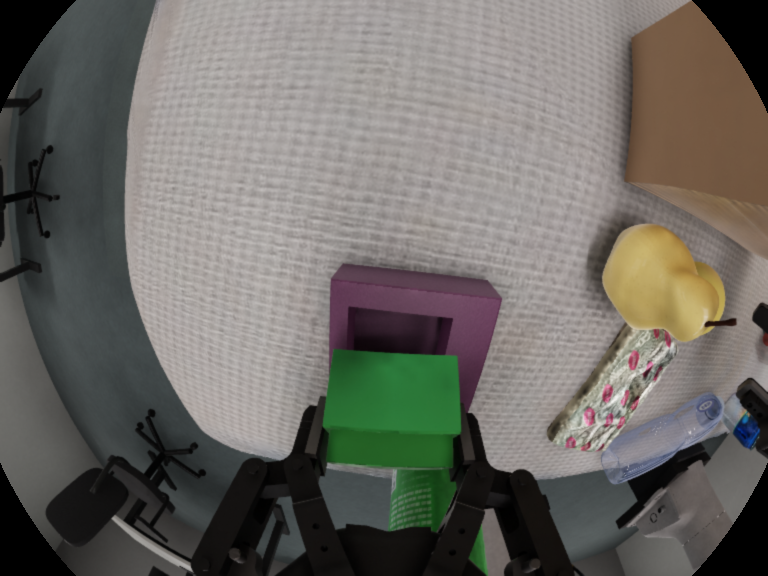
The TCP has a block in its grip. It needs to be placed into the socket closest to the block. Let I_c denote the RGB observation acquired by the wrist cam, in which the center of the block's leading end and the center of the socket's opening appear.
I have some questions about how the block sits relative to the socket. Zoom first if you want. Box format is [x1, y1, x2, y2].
[300, 300, 540, 540]
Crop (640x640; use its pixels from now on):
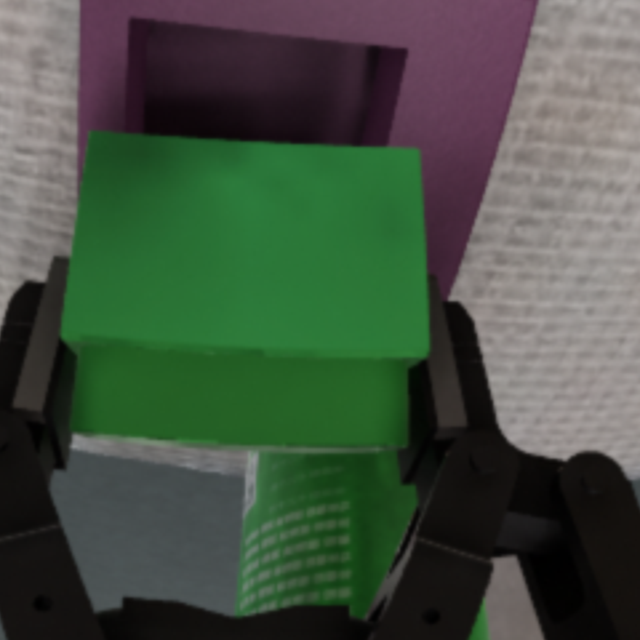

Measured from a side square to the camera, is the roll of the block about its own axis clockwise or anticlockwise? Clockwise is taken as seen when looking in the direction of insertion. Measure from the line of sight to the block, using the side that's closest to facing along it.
clockwise

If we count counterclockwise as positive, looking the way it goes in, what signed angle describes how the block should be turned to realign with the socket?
-2°

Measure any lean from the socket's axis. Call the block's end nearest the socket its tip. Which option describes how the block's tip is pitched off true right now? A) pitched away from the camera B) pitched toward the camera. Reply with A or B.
B

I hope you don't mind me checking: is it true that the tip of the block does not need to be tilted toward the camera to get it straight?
Yes
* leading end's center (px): (247, 198)
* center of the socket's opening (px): (254, 147)
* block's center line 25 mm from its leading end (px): (241, 312)
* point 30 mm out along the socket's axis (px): (248, 226)
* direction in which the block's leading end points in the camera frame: [0.06, -0.79, 0.61]
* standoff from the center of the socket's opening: 0.0206 m
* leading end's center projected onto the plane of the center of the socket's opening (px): (251, 146)
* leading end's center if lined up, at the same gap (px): (250, 199)
